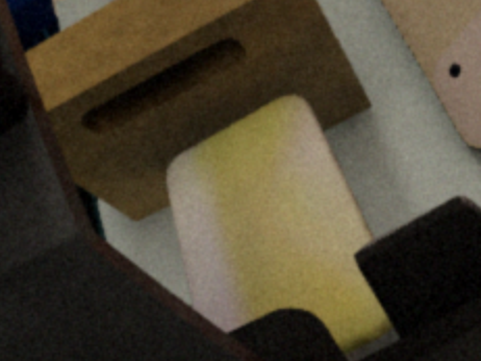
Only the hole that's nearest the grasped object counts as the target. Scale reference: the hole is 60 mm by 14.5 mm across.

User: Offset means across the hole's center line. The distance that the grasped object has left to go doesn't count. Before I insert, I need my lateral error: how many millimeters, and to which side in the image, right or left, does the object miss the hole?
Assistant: 18.5 mm, right
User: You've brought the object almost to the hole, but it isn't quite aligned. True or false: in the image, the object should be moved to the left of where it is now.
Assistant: True
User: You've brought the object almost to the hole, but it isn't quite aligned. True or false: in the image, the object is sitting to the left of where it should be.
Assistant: False
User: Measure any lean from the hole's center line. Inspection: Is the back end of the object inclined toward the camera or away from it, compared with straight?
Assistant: The back end is inclined 12.4° toward the camera.
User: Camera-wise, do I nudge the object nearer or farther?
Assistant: nearer
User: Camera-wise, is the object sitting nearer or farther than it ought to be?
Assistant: farther
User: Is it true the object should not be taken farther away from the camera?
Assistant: Yes
